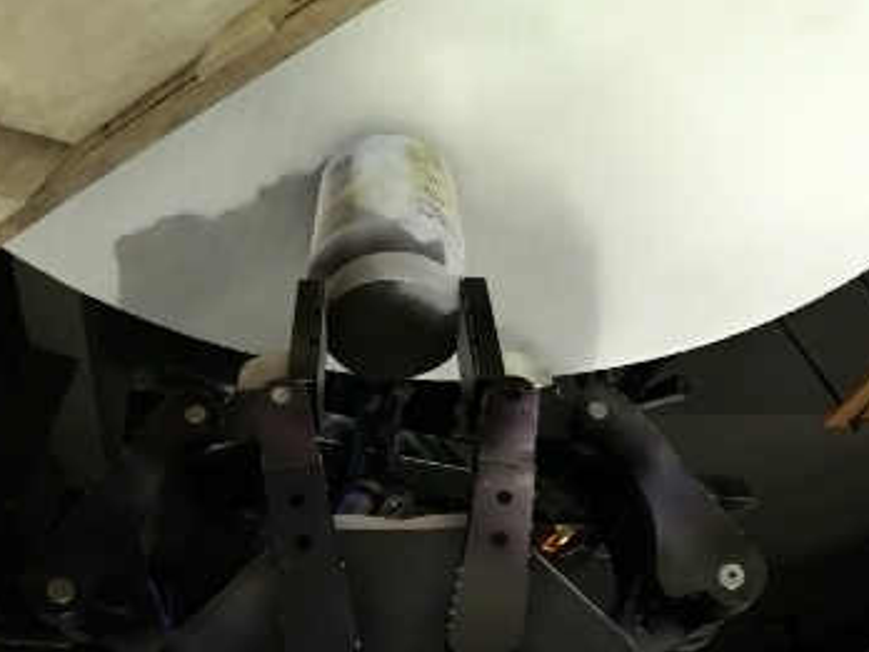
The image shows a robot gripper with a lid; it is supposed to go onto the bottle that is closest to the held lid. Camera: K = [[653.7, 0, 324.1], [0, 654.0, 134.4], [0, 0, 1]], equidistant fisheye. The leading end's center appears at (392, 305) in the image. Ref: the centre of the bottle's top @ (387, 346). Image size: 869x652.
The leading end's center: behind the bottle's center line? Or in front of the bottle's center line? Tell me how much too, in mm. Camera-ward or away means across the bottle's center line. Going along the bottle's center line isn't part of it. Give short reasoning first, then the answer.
Leading end at (392, 305), bottle at (387, 346)
Gap along the axis ≈ 5.3 mm
Pushed straight on, it lands at (392, 293)
Its miss has a component of 52.4 px toward the viewer
Scale that way ≈ 2.37 px/mm
Offset = 52.4 / 2.37 = 22.1 mm
Final answer: 22.1 mm in front
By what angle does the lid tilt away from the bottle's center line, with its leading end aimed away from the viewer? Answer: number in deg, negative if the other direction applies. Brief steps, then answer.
Leading end at (392, 305)
10 mm back along its center line: (393, 330)
If it were straight, that would be at (392, 330)
The difference has a component of 0.0 px away from the viewer
At about 2.57 px/mm, that's 0.0 / 2.57 = 0.0 mm
Its rear end leans asin(0.0 / 10) = 0° that way
Final answer: 0
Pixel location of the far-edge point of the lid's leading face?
(392, 353)
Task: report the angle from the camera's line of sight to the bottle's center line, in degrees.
46
